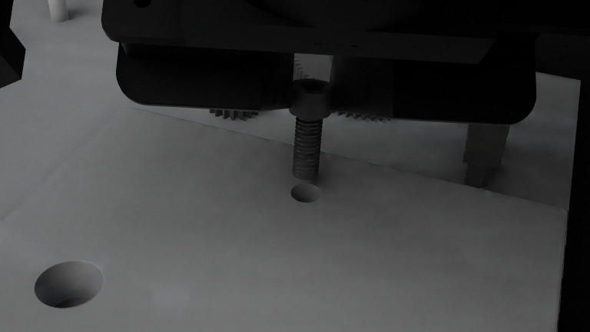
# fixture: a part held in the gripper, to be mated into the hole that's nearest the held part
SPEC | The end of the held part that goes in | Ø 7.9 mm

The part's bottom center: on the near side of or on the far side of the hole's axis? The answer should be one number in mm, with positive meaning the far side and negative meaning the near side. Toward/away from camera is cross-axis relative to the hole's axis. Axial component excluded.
3.4

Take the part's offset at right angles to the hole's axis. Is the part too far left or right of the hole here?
left

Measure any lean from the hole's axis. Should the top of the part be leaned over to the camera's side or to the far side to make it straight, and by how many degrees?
To the camera's side, 9 degrees.

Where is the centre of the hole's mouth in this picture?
(306, 192)

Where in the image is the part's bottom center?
(305, 173)

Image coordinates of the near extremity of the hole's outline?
(305, 202)

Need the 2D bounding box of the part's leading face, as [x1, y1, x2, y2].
[291, 167, 318, 180]

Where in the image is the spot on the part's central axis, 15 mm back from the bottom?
(308, 128)

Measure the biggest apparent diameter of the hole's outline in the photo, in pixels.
30

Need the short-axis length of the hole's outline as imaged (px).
18

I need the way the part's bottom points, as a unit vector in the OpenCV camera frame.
[-0.06, 0.89, 0.46]

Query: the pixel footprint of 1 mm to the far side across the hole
2.0

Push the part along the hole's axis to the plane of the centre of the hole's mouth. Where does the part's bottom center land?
(304, 185)
